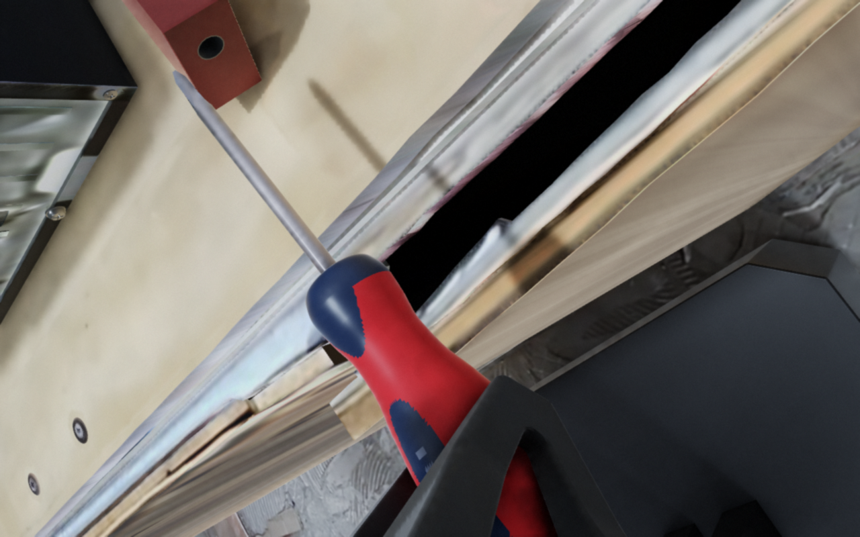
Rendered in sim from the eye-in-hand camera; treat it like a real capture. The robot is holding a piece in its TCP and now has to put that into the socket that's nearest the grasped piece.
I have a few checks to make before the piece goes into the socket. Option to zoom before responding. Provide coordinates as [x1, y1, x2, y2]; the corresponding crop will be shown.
[10, 0, 260, 250]
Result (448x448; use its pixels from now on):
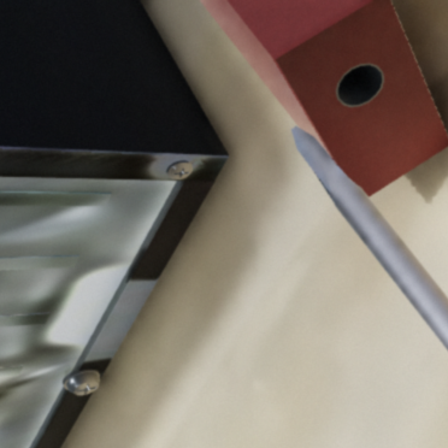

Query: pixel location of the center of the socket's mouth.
(360, 85)

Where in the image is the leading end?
(294, 128)

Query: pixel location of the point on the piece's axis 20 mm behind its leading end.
(367, 221)

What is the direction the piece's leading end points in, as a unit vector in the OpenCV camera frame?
[-0.62, -0.74, 0.25]

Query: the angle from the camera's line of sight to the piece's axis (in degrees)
51

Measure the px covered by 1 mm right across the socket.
6.2

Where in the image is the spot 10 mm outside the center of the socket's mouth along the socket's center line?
(393, 126)

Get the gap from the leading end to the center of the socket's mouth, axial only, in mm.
9.6

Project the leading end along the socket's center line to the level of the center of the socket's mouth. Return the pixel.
(261, 86)

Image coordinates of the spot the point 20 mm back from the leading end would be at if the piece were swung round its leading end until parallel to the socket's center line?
(366, 220)

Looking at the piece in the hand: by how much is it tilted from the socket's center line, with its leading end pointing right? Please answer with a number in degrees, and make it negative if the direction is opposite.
0

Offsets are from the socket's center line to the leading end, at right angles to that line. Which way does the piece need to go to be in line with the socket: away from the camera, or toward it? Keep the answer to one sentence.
It needs to go away from the camera.

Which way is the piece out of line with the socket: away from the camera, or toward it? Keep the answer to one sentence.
It is out of line toward the camera.

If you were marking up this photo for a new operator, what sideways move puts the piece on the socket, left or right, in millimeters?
Right, 12.1 mm

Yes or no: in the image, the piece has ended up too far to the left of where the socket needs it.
Yes
